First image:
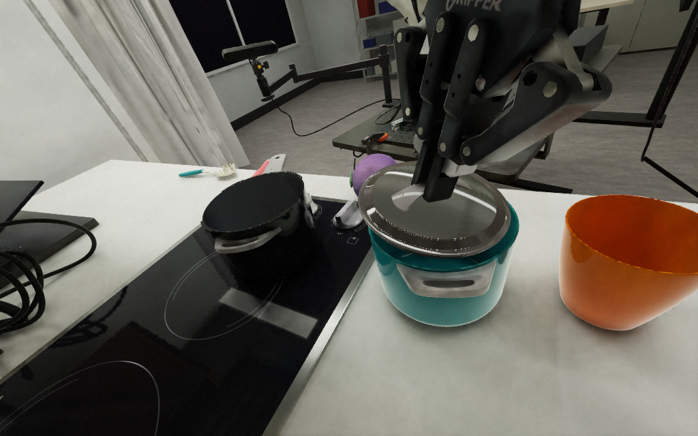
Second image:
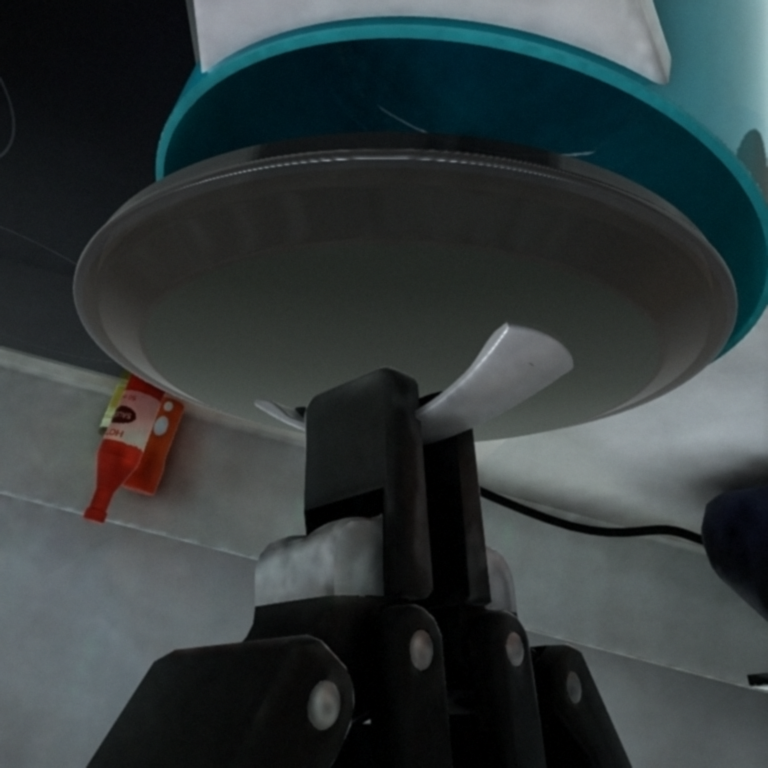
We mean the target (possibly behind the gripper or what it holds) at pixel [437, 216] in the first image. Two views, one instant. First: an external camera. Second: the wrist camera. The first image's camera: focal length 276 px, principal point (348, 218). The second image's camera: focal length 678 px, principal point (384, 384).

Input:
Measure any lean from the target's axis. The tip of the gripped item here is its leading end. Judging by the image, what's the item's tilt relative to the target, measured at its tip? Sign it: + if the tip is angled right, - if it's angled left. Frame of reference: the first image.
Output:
-11°

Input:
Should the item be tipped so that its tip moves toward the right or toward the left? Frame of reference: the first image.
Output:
Its tip should move toward the right.

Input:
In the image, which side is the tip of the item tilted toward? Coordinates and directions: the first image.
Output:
Left

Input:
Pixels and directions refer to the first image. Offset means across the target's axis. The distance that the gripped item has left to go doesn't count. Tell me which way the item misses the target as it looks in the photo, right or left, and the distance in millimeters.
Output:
Left, 5.6 millimeters

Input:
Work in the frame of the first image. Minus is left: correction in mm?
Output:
5.6 mm

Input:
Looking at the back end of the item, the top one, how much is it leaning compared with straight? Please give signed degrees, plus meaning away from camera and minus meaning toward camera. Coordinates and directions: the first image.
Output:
-3°
